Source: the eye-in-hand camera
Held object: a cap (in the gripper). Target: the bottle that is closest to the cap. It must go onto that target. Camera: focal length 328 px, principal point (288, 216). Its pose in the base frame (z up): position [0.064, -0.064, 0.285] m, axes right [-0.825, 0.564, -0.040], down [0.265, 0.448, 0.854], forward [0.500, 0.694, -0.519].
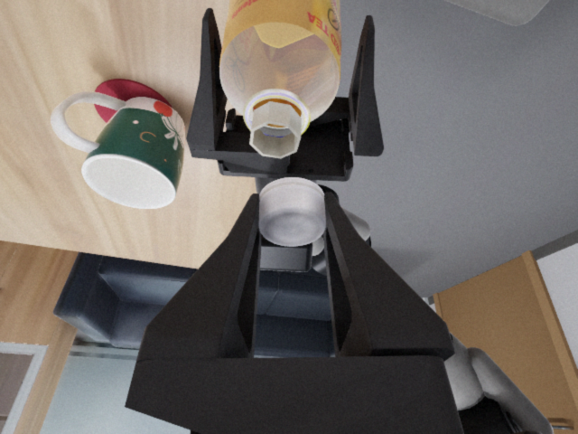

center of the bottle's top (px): (274, 141)
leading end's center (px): (291, 200)
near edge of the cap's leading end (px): (294, 177)
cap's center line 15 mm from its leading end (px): (292, 227)
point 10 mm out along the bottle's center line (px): (273, 157)
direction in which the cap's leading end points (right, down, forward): [-0.01, -0.79, 0.61]
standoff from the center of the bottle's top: 23 mm
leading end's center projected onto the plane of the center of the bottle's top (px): (293, 161)

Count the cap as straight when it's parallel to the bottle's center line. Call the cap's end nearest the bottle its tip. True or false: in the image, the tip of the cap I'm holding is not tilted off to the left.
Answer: False

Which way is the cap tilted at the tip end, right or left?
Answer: Left

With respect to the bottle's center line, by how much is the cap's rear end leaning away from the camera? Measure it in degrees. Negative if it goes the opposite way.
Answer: -6.7

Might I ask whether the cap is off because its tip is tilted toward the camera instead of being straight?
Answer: No

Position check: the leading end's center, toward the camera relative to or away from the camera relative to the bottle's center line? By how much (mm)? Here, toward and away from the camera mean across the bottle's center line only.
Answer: away, 13 mm

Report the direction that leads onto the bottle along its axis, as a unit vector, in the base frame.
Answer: [0.00, 0.00, -1.00]

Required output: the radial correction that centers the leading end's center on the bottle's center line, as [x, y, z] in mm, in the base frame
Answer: [-0.3, -15.8, 0.0]

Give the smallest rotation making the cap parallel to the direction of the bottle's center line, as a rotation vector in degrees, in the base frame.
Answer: [-4, 6, 0]
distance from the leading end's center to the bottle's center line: 16 mm
